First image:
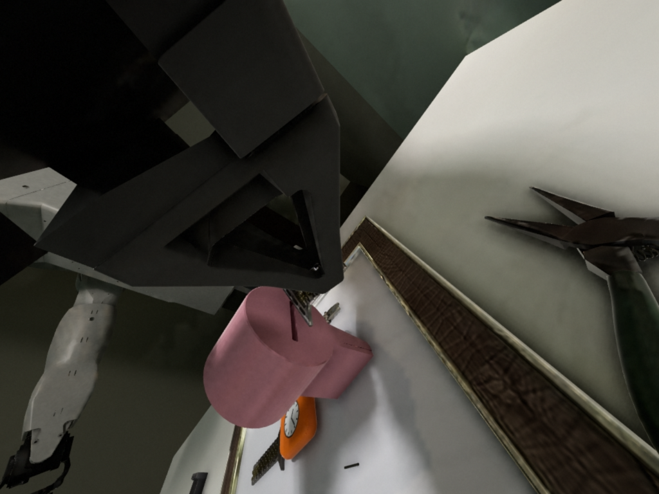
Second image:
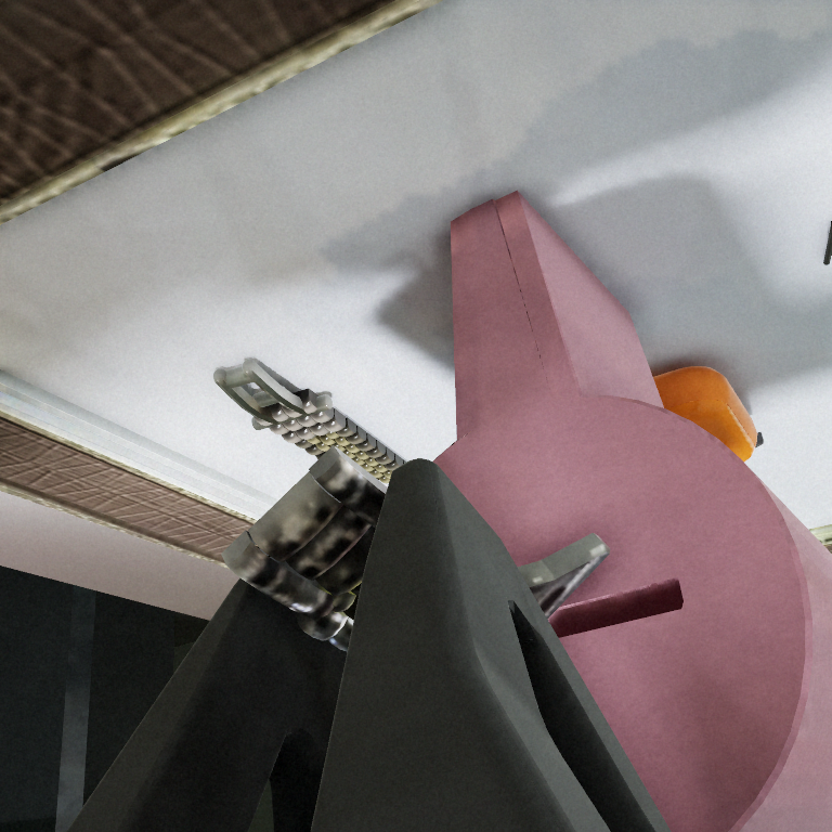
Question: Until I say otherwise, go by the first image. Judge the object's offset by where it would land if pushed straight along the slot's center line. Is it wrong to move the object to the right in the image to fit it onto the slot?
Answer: No
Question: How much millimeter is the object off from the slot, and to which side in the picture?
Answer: 3.8 mm to the left
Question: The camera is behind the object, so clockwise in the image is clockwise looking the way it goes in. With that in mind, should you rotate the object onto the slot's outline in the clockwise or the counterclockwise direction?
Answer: Rotate it in the clockwise direction.
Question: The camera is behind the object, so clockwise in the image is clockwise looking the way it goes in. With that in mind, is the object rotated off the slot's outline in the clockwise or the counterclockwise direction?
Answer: It's rotated off in the counterclockwise direction.
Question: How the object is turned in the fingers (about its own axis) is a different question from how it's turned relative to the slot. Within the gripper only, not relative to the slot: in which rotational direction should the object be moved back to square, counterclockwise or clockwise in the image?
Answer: Clockwise
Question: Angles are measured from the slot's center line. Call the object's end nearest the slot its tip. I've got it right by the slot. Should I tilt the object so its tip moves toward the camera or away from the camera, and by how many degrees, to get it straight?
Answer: Tip away from the camera, 7.5°
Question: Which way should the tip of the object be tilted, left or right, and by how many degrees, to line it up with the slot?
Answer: Right, 4.8 degrees
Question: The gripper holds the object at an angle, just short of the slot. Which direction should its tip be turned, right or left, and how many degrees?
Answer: Right, 4.8 degrees
